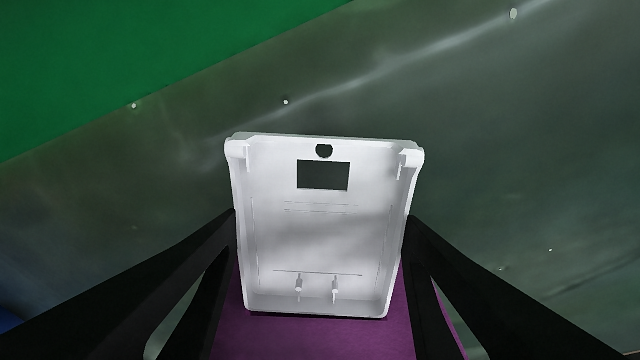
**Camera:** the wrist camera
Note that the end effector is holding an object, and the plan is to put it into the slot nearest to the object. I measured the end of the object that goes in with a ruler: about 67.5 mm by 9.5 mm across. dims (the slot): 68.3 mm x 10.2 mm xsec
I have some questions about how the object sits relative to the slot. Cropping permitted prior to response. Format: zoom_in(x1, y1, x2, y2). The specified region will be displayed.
zoom_in(120, 50, 430, 360)
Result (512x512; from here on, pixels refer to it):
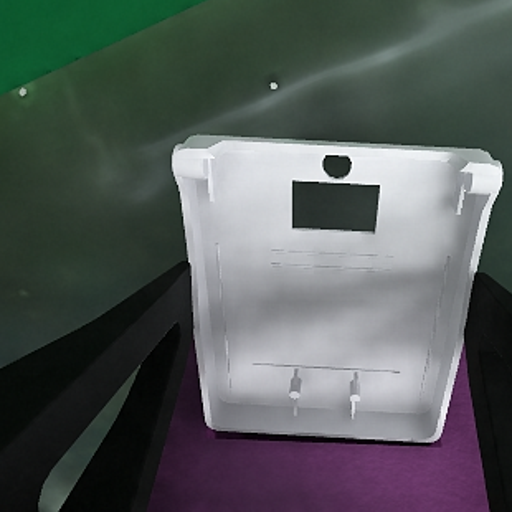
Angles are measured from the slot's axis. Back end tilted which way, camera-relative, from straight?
Toward the camera.
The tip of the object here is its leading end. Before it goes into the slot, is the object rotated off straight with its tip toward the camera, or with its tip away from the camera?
It's rotated with its tip away from the camera.
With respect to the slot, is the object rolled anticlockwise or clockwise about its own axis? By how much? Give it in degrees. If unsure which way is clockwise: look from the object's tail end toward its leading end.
Clockwise, 1°
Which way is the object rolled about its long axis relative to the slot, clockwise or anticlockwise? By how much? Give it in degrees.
Clockwise, 1°
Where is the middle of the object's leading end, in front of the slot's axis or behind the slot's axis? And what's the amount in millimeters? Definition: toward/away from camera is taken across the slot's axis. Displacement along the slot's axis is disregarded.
Behind, 0.8 mm
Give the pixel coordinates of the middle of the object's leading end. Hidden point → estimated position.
[323, 423]
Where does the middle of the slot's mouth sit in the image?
[324, 427]
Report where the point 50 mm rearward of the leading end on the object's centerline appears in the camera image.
[330, 289]
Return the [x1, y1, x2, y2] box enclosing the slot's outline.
[204, 409, 442, 447]
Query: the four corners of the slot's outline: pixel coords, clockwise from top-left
[213, 409], [435, 418], [442, 447], [204, 438]
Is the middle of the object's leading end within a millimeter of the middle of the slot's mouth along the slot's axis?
Yes
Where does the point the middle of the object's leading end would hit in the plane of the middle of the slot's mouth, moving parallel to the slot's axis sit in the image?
[323, 425]
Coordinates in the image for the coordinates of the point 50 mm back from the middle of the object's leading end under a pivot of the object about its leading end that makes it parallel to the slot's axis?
[331, 282]
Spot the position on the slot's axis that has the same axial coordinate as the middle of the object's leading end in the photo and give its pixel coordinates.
[324, 425]
